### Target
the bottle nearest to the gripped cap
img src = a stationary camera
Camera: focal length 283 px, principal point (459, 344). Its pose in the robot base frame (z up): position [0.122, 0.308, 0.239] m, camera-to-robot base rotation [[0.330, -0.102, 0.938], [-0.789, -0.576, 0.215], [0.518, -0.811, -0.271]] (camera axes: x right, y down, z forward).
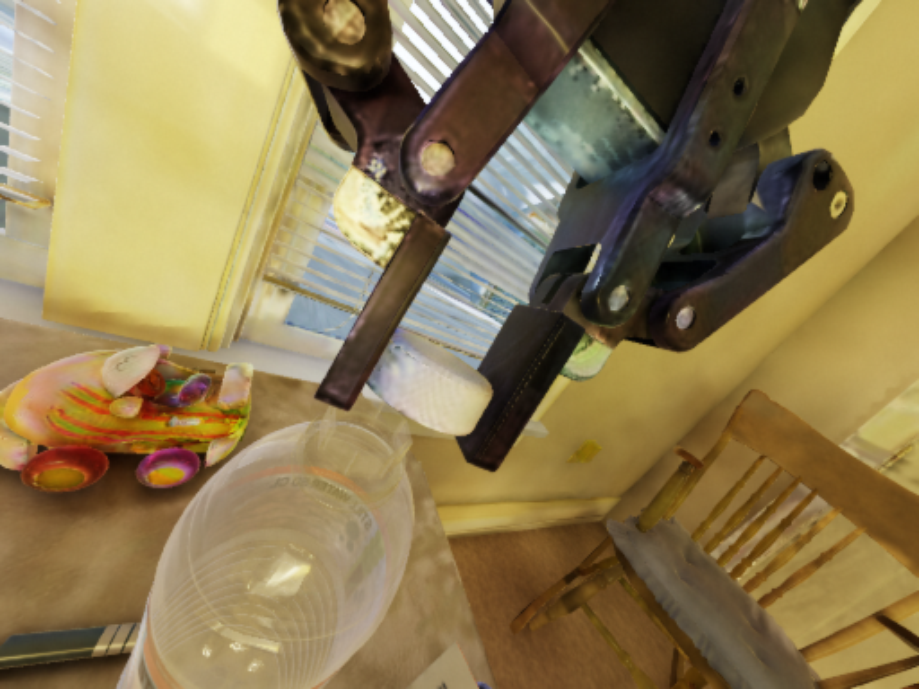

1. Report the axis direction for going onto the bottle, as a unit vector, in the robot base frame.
[0.00, 0.00, -1.00]
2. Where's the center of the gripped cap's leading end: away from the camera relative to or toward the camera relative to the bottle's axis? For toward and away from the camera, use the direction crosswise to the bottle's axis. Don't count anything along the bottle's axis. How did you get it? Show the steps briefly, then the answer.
Leading end at (418, 395), bottle at (373, 423)
Gap along the axis ≈ 17.1 mm
Pushed straight on, it lands at (385, 448)
Its miss has a component of 15.4 px toward the camera
Scale that way ≈ 2.63 px/mm
Offset = 15.4 / 2.63 = 5.9 mm
So: toward
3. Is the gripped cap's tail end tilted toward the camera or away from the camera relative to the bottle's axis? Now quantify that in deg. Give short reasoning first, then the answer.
If it were straight, the gripped cap would be seen about 61° from end-on
It's seen about 73° from end-on
Its tail end leans 73 - 61 = 12° away from the camera, so its leading end points toward the camera
So: 12° away
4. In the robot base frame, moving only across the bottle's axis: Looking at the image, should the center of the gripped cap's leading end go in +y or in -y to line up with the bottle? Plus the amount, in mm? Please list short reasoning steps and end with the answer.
Move right ≈ -6.1 mm, along [0.30, -0.95, 0.00]
Move away from the camera ≈ 5.8 mm, along [0.95, 0.30, 0.00]
y: -6.1 × -0.95 + 5.8 × 0.3 = 7.5 mm
So: 7.5 mm +y
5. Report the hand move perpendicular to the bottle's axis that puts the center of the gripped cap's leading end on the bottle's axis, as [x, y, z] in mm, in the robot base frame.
[3.8, 7.5, 0.0]
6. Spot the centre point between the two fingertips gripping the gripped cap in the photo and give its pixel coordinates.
(407, 417)
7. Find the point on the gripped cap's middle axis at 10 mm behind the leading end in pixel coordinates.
(440, 359)
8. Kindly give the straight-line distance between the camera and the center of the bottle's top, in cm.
8.2 cm
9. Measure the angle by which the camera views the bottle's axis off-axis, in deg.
53
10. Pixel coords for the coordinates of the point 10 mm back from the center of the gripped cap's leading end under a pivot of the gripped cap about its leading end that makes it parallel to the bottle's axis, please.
(440, 361)
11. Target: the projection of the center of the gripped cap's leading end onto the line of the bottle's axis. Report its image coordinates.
(402, 373)
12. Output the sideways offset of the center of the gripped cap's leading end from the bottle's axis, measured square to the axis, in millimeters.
8.4
